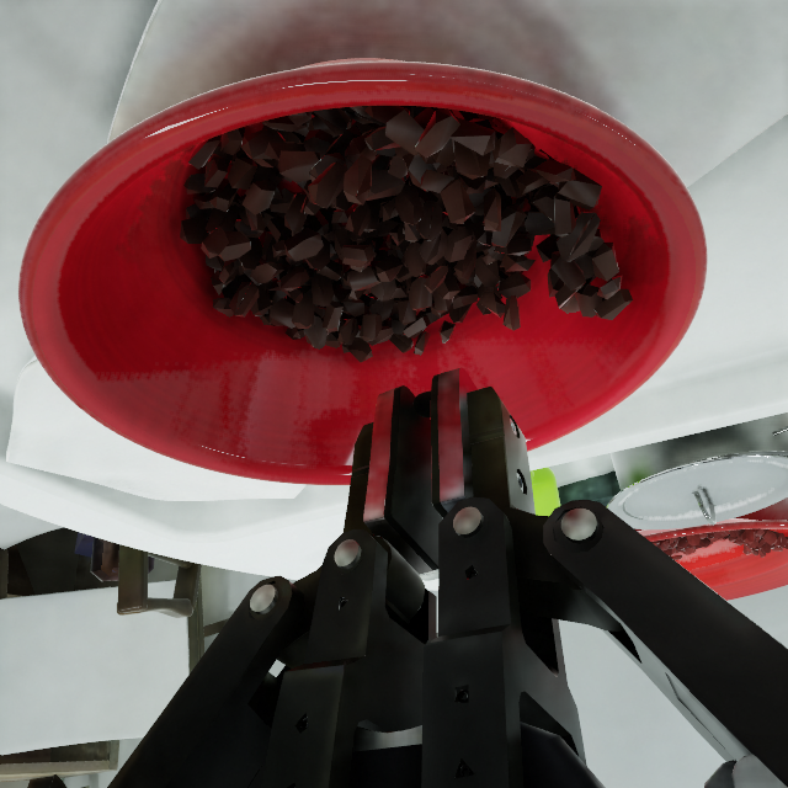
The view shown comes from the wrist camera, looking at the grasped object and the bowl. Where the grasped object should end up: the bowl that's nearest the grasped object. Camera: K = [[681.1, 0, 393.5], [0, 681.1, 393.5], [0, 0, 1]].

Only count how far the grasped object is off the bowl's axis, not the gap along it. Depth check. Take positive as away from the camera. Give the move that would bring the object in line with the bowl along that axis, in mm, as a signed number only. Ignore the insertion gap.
+12

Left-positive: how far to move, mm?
12 mm
